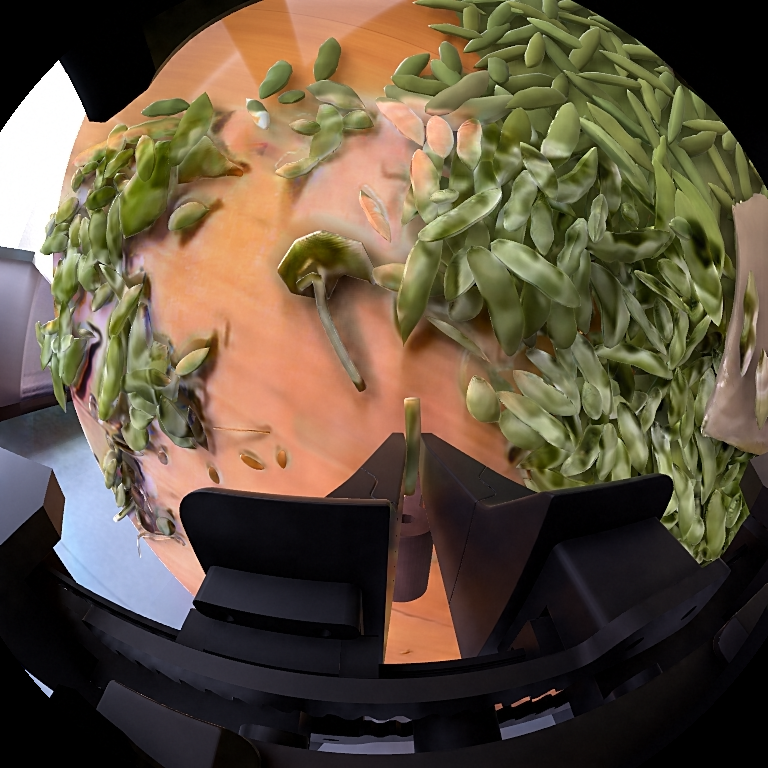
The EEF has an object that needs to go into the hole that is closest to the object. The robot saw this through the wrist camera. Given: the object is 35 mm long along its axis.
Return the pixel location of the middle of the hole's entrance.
[405, 518]
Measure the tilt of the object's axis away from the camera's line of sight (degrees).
61.4°
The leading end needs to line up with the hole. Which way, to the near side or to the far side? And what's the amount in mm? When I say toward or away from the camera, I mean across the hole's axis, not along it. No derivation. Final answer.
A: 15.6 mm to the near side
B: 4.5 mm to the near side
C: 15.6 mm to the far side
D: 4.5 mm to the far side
B
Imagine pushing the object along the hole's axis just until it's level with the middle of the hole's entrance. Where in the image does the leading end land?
[406, 512]
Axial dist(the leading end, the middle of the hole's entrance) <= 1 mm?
no
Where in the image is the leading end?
[408, 492]
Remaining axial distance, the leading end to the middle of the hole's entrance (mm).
8.4 mm
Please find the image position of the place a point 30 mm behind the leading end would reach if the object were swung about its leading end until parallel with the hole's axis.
[413, 412]
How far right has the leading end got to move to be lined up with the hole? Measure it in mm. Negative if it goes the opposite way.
-0.4
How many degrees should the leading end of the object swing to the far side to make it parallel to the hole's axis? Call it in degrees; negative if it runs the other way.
-0.7
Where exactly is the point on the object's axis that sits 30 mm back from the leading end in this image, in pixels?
[412, 412]
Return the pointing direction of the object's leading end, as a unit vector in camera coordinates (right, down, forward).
[-0.02, 0.99, 0.16]
